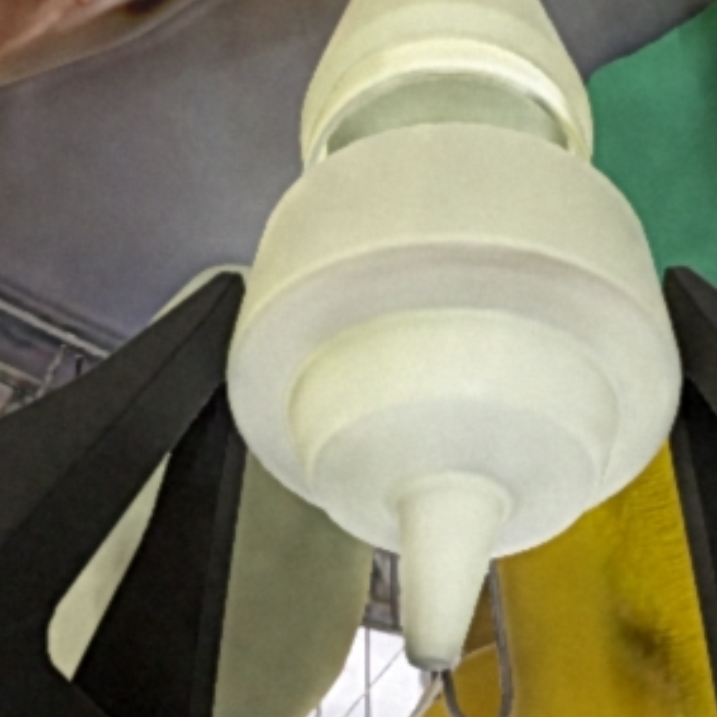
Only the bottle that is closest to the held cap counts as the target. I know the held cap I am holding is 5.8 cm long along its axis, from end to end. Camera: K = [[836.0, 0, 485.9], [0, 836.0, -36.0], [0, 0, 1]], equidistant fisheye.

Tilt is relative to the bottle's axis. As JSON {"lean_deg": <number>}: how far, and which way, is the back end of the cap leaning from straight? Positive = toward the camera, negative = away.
{"lean_deg": -7}
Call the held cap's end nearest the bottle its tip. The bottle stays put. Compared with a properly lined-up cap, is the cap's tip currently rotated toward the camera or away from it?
The tip is rotated 7° toward the camera.
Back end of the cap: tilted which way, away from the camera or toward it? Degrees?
Away from the camera, 7°
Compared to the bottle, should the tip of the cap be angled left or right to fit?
Left.
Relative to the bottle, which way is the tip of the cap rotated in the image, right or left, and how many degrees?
Right, 2 degrees
